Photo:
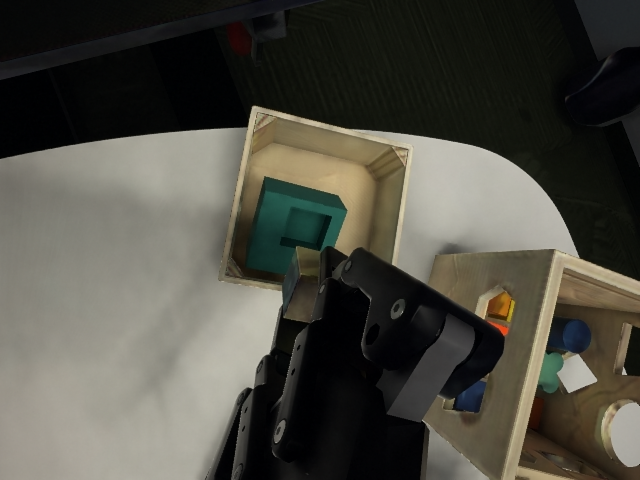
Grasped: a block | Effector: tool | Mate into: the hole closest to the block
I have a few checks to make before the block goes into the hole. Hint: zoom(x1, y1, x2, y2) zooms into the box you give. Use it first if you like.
zoom(210, 150, 390, 330)
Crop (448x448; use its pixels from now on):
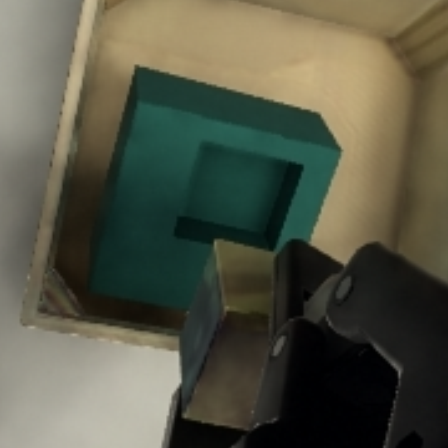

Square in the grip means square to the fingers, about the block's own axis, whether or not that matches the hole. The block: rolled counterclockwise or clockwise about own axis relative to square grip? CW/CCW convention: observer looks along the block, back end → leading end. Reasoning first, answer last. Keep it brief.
Across its leading end, its midline runs from [195, 290] to [313, 317]
Square in the fingers, that would run from [201, 278] to [307, 328]
So it's rolled about 13° counterclockwise
=> Counterclockwise

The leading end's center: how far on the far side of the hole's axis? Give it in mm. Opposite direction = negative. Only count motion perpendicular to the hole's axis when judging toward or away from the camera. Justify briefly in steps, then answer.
Leading end at [255, 304], hole at [238, 201]
Gap along the axis ≈ 66.9 mm
Pushed straight in, it lands at [224, 187]
Its miss has a component of 16.9 px to the near side
Scale that way ≈ 3.03 px/mm
Offset = 16.9 / 3.03 = 5.6 mm
=> -5.6

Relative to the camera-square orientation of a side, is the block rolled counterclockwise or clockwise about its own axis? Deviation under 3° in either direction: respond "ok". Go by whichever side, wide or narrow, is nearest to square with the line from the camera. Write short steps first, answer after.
Across its leading end, its midline runs from [195, 290] to [313, 317]
Square to the camera, that would run from [194, 316] to [317, 291]
So it's rolled about 29° clockwise
=> Clockwise

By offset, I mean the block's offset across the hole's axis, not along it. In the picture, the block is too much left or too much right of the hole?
Too much left
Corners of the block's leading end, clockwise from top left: [215, 236], [336, 266], [292, 365], [177, 341]
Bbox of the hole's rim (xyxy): [172, 139, 304, 257]
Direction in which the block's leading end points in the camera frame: [-0.13, -0.48, 0.87]
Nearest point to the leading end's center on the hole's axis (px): [273, 320]
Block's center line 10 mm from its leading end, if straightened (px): [262, 327]
